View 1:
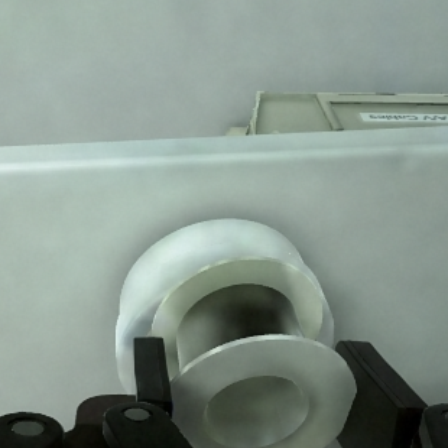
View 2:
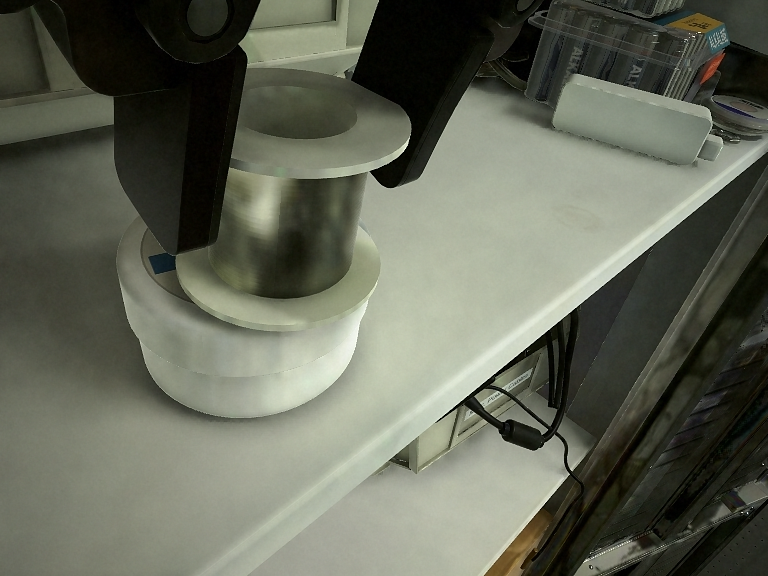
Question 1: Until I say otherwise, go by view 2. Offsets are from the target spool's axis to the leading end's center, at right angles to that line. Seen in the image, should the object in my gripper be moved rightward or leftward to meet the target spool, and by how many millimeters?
Leftward, 6.2 mm
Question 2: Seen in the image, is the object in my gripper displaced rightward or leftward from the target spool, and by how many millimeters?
Rightward, 6.2 mm
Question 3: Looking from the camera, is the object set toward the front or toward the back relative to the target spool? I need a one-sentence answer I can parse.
It is set toward the front.
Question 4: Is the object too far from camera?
No
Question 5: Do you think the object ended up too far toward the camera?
Yes
